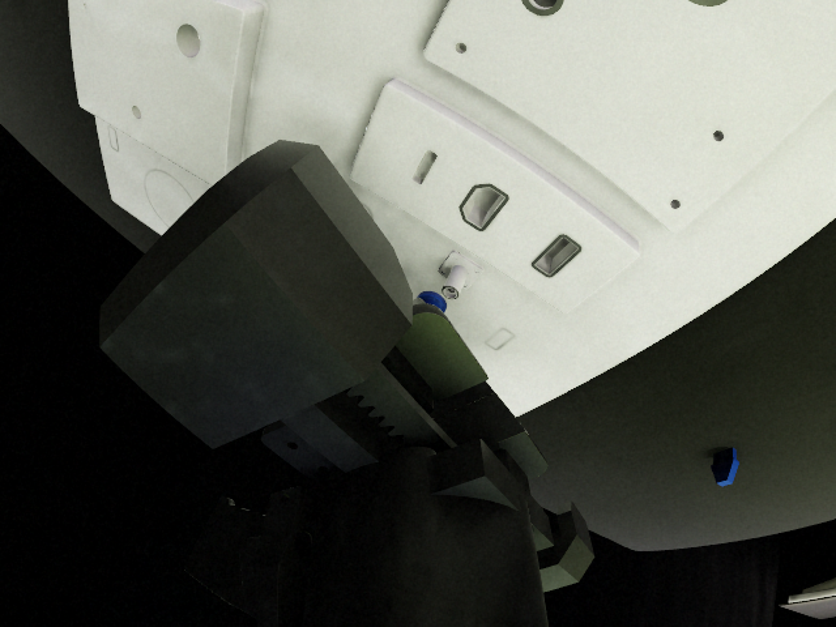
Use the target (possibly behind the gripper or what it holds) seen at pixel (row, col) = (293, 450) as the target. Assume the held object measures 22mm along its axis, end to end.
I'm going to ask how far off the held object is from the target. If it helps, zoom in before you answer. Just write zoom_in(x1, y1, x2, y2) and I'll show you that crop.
zoom_in(370, 240, 510, 380)
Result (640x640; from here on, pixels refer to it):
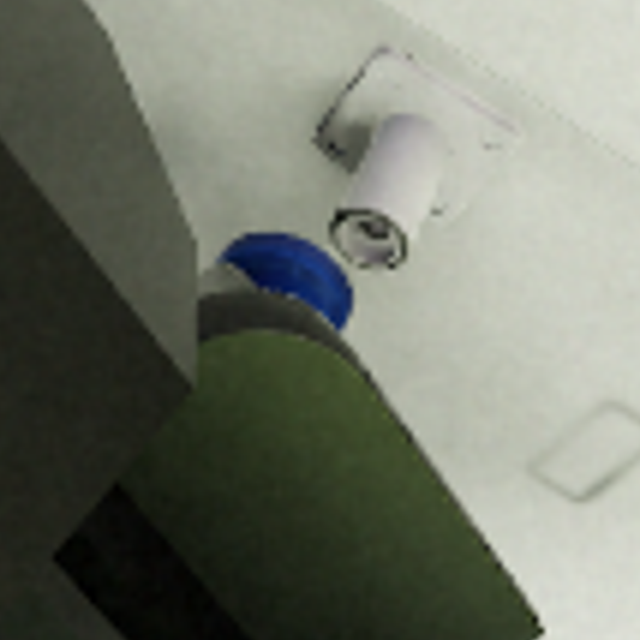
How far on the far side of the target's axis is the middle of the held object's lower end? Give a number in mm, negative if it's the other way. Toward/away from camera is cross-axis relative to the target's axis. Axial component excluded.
+4.4
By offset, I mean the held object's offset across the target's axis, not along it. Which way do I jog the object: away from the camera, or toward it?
toward
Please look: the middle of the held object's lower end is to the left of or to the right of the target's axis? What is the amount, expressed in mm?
5.7 mm left
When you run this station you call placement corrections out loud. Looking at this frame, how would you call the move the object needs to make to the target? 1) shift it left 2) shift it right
2
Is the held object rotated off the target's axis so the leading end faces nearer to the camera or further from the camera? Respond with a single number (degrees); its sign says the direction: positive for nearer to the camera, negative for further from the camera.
-4
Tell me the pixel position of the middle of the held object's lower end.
[286, 283]
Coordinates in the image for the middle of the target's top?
[368, 242]
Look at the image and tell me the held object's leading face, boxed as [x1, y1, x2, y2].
[218, 228, 355, 335]
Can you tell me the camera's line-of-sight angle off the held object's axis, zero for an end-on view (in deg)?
47
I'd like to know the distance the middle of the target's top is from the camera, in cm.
18.6 cm
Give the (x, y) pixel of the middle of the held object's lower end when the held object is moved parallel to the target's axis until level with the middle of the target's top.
[305, 244]
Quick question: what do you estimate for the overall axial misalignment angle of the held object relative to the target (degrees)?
4
